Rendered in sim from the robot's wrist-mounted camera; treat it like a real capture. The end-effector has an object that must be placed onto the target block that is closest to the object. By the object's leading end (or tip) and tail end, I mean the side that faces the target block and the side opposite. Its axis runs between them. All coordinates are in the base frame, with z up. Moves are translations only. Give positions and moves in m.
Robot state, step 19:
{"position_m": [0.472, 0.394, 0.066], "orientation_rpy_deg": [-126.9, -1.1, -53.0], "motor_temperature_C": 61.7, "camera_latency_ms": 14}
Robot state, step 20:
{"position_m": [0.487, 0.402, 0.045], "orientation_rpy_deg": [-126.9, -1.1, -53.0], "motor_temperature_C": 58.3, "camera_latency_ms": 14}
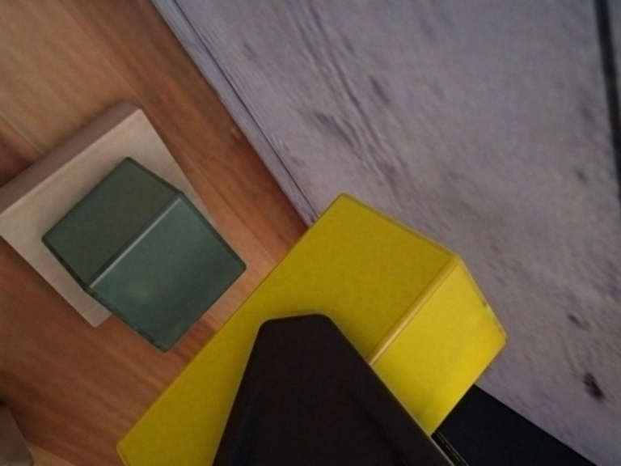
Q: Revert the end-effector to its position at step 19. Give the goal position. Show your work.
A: Now at [0.487, 0.402, 0.045]
Move by [-0.015, -0.008, 0.021]
x: 0.487 - 0.015 = 0.472
y: 0.402 - 0.008 = 0.394
z: 0.045 + 0.021 = 0.066
So: [0.472, 0.394, 0.066]
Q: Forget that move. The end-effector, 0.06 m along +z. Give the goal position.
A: [0.487, 0.402, 0.105]
